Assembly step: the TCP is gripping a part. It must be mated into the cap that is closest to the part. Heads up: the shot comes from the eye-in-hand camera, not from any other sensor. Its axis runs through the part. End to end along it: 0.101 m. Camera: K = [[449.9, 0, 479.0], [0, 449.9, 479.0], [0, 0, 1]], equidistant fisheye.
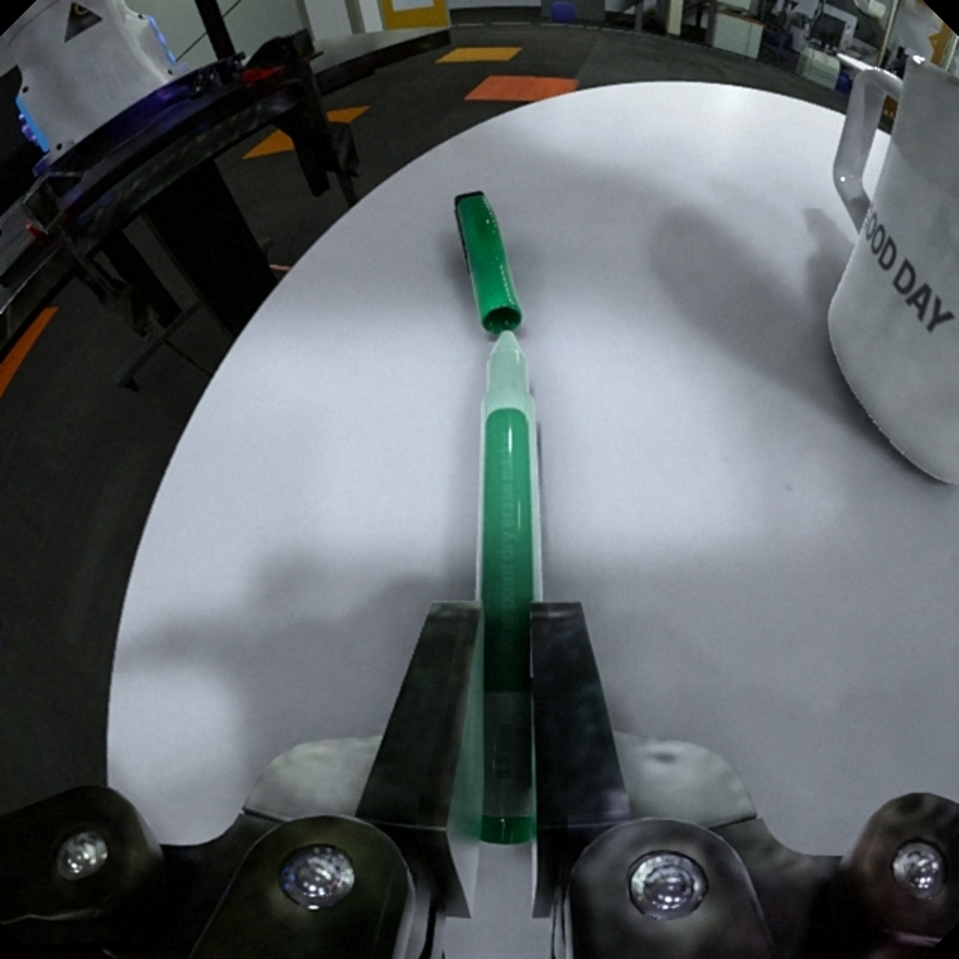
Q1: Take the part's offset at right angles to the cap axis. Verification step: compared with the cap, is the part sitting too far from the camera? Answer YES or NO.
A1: NO
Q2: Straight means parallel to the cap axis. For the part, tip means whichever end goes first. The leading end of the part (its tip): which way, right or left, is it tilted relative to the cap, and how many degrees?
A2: Right, 9°
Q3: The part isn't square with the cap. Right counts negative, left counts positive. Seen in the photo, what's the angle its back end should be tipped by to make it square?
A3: -9°
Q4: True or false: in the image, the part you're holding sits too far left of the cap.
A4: False
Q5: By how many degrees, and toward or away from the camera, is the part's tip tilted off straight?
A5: 8 degrees, away from the camera.
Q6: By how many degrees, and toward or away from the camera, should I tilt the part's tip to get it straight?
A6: 8 degrees, toward the camera.
